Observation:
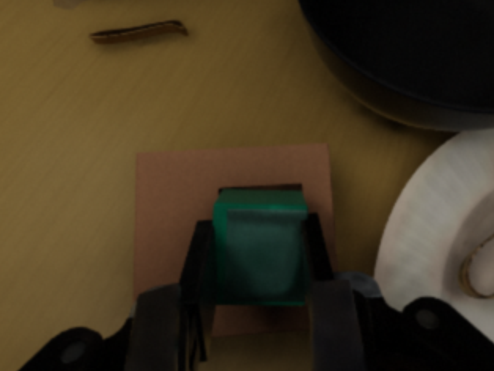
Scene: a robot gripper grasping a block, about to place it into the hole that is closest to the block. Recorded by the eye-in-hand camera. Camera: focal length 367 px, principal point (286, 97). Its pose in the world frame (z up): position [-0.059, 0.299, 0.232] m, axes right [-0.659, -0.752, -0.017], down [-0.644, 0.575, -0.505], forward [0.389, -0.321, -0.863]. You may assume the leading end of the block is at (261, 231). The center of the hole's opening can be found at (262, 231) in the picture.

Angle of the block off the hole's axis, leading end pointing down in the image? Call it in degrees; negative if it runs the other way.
-9

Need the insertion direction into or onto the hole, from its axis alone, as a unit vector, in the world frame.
[0.30, -0.16, -0.94]

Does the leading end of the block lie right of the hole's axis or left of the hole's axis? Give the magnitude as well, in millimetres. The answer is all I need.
Left, 1 mm

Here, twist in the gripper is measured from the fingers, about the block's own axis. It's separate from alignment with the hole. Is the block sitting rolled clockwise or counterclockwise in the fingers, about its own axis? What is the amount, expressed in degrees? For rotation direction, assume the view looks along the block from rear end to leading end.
Clockwise, 6 degrees

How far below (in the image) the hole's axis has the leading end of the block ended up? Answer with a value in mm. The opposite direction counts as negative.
0

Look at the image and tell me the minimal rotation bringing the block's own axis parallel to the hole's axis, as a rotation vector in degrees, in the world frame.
[6, 6, 1]

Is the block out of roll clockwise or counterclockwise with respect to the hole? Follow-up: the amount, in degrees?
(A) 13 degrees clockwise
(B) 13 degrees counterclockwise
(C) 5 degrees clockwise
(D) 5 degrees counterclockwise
C

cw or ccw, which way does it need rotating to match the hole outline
ccw

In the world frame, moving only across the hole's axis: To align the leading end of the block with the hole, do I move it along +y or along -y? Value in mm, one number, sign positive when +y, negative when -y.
0

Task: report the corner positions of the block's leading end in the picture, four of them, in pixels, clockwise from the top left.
(222, 188), (302, 190), (299, 275), (219, 273)

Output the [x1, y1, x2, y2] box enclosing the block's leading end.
[219, 188, 302, 275]

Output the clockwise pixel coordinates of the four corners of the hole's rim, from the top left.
(217, 188), (302, 183), (308, 275), (219, 282)

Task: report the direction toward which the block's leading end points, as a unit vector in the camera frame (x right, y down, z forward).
[-0.04, 0.04, 1.00]

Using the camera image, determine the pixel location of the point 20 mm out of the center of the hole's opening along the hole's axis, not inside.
(262, 240)

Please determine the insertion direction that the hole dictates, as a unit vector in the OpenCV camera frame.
[-0.06, 0.19, 0.98]

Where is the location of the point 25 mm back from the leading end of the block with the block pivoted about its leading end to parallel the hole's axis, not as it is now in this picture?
(260, 243)

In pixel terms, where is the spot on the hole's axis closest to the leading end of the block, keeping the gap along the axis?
(262, 232)

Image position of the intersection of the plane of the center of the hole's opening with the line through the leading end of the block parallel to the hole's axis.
(261, 230)
